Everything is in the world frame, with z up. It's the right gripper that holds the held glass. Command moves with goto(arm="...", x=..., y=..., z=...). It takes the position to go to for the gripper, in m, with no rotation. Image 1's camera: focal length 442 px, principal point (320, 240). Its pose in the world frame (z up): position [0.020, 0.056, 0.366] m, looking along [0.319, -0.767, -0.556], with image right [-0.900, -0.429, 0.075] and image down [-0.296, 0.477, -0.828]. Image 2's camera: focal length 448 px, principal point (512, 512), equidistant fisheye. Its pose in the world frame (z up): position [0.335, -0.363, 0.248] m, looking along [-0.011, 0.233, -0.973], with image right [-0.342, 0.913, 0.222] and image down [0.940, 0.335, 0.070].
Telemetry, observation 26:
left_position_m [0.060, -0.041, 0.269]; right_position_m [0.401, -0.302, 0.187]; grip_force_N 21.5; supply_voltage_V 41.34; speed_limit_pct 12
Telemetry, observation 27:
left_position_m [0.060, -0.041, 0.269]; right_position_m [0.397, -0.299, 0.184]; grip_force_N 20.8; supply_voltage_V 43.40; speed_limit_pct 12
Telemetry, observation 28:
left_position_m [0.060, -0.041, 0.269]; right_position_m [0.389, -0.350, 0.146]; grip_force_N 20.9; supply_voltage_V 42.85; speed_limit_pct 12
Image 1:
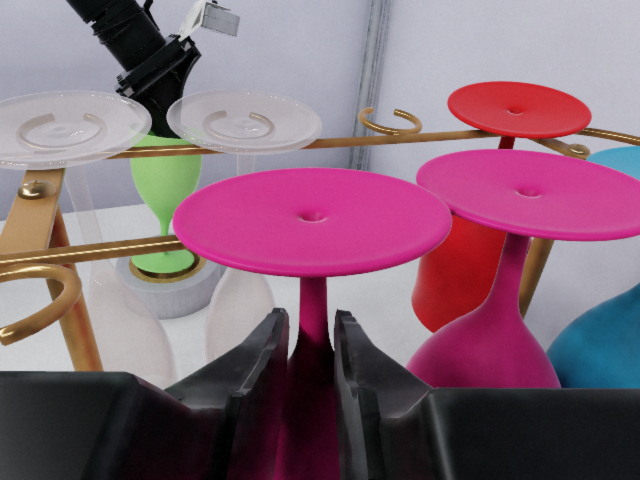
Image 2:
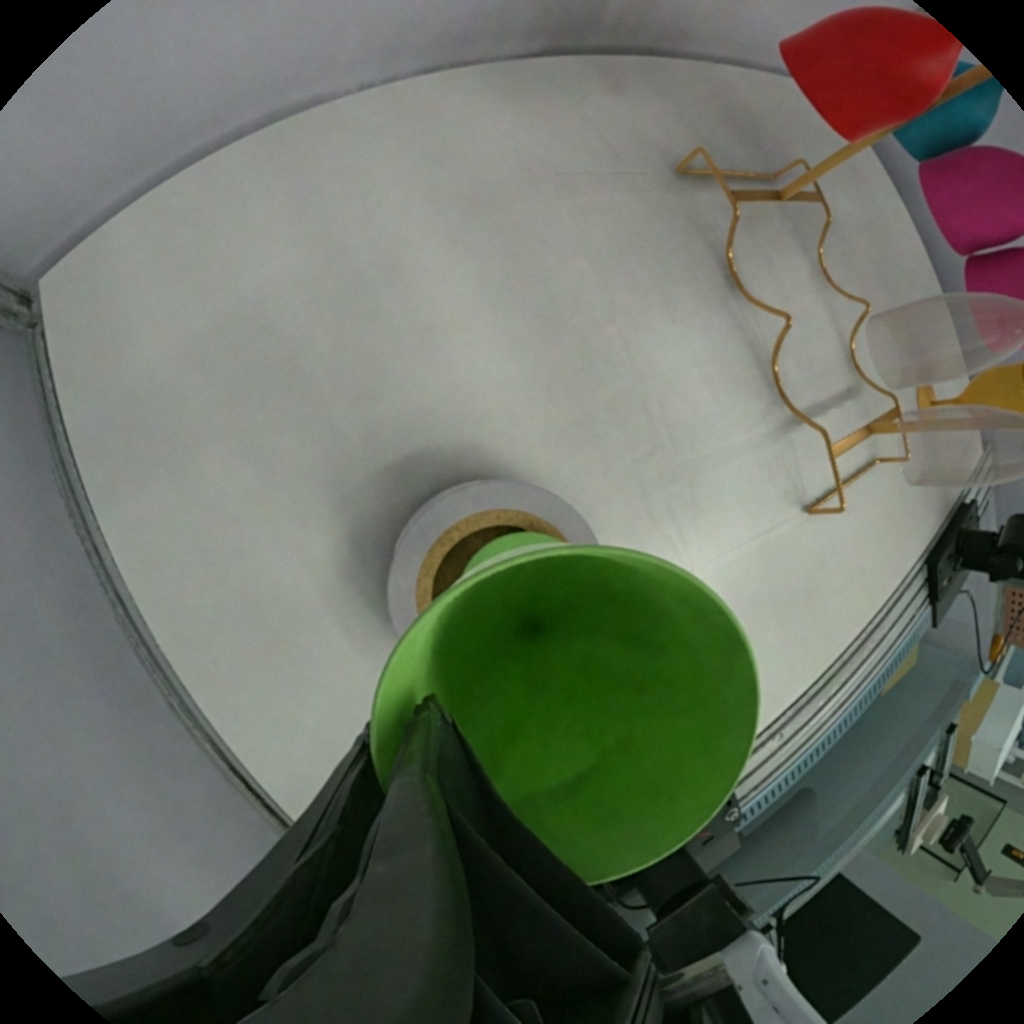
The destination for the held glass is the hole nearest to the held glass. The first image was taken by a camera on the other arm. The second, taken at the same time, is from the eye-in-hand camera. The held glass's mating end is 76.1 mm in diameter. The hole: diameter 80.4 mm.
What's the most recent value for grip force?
20.9 N
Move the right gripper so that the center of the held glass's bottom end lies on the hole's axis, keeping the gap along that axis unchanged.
goto(arm="right", x=0.392, y=-0.361, z=0.146)
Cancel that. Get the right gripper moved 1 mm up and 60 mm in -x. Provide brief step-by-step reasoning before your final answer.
Now at [0.389, -0.350, 0.146]
Move by [-0.060, 0.000, 0.001]
x: 0.389 - 0.060 = 0.329
y: -0.350 + 0.000 = -0.350
z: 0.146 + 0.001 = 0.147
Answer: goto(arm="right", x=0.329, y=-0.350, z=0.147)
